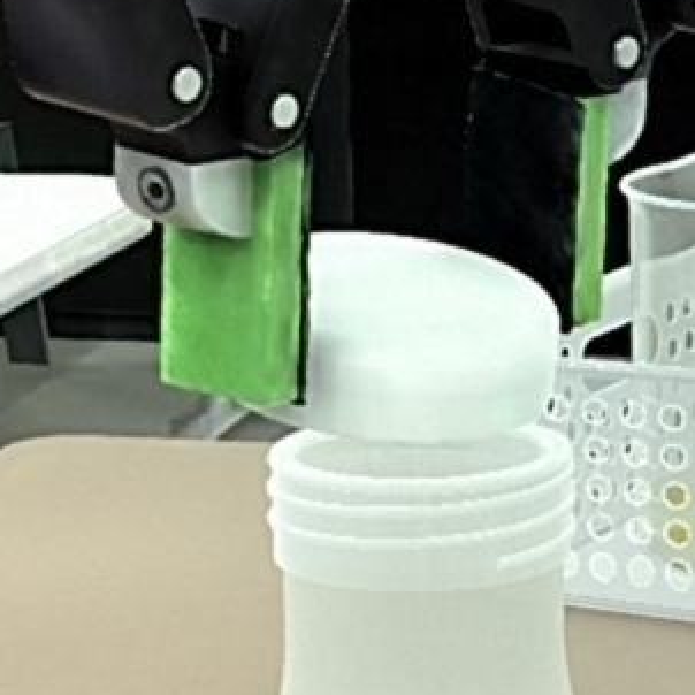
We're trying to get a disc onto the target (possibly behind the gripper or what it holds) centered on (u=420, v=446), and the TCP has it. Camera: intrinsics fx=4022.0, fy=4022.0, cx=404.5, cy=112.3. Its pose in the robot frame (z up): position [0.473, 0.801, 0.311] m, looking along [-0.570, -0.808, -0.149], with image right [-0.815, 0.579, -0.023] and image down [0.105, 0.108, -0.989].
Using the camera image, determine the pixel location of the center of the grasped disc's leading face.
[376, 378]

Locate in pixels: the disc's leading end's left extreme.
[201, 361]

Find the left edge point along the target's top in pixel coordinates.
[265, 450]

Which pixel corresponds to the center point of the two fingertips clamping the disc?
[385, 378]

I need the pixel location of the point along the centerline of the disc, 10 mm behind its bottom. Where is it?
[383, 316]

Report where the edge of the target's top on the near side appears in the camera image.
[422, 484]

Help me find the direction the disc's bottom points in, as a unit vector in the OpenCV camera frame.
[-0.11, 0.95, 0.30]

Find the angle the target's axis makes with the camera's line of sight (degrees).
77°

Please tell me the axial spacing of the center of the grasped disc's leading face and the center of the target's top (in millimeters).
8 mm

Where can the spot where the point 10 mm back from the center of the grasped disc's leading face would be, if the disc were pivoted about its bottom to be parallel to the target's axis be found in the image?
[375, 312]

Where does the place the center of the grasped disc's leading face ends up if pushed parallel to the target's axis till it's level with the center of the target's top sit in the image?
[378, 431]

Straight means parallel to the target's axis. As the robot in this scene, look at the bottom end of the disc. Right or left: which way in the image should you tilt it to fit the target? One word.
right

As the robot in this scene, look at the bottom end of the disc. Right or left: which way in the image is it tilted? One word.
left

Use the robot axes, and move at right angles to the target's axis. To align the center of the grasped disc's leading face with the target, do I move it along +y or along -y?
+y

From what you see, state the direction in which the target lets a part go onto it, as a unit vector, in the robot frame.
[0.00, 0.00, -1.00]

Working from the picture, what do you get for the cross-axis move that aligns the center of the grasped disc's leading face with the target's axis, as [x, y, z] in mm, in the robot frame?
[1.0, 12.4, 0.0]

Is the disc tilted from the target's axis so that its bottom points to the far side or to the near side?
far side

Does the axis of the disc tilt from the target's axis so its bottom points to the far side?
yes

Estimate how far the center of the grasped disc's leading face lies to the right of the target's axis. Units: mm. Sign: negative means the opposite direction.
-6

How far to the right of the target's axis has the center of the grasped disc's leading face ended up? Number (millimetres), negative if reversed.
-6

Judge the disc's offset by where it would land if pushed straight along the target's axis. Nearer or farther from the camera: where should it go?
nearer

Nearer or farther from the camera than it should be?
farther

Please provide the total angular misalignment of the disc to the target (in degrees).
12°
